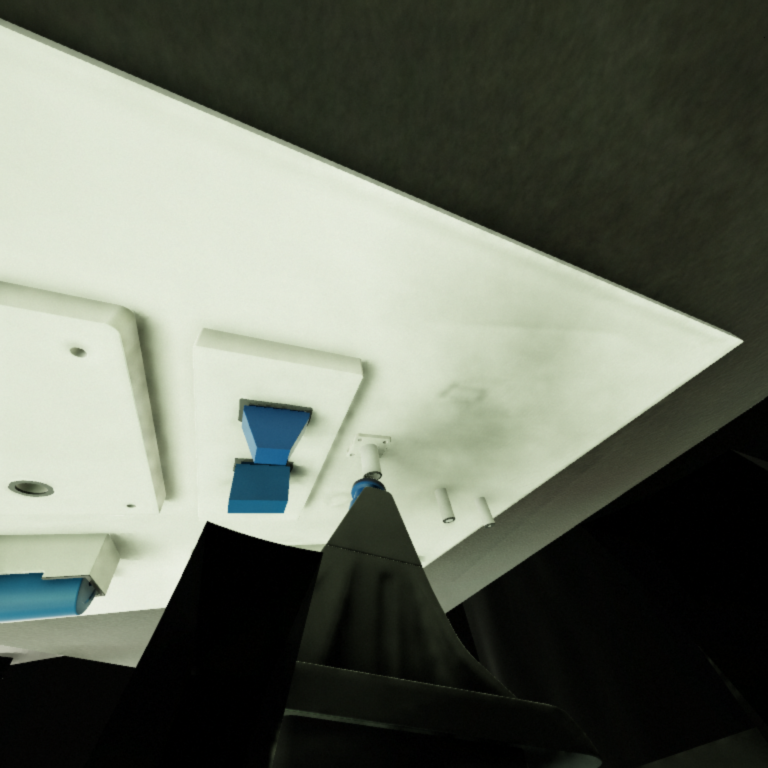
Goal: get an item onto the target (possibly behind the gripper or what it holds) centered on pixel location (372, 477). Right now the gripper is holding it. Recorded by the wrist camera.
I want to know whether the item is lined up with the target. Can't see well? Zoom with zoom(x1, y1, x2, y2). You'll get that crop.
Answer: zoom(320, 420, 420, 520)
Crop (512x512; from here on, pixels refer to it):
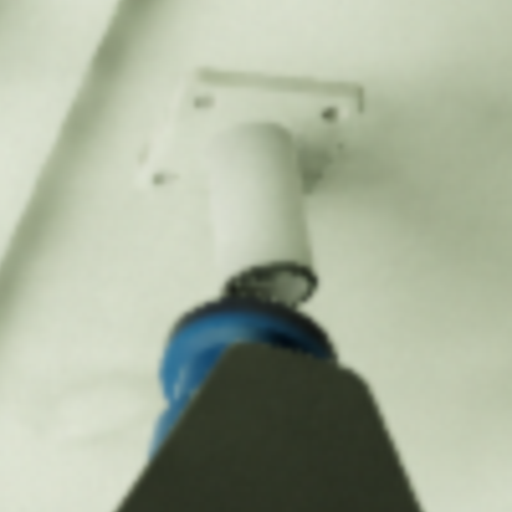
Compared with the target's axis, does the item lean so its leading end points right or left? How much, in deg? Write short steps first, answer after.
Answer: Leading end at [251, 356]
10 mm back along its center line: [235, 457]
If it were straight, that would be at [267, 478]
The difference has a component of 28.4 px left
At about 13.11 px/mm, that's 28.4 / 13.11 = 2.2 mm
Its rear end leans asin(2.2 / 10) = 13° that way, so its leading end points right
Answer: Right, 13°
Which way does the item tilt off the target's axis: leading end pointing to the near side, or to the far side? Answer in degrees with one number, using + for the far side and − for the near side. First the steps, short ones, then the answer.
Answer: If it were straight, the item would be seen about 65° from end-on
It's seen about 47° from end-on
Its rear end leans 65 - 47 = 18° to the near side, so its leading end points to the far side
Answer: +18
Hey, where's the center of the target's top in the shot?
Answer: [270, 293]
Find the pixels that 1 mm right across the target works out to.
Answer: 11.6
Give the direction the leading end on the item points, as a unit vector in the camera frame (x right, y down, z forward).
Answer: [0.08, -0.46, 0.88]
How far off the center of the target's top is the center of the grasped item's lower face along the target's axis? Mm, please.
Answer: 6.7 mm
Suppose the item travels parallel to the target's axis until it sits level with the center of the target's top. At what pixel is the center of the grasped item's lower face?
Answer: [242, 281]
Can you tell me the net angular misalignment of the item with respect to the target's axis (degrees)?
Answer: 22°
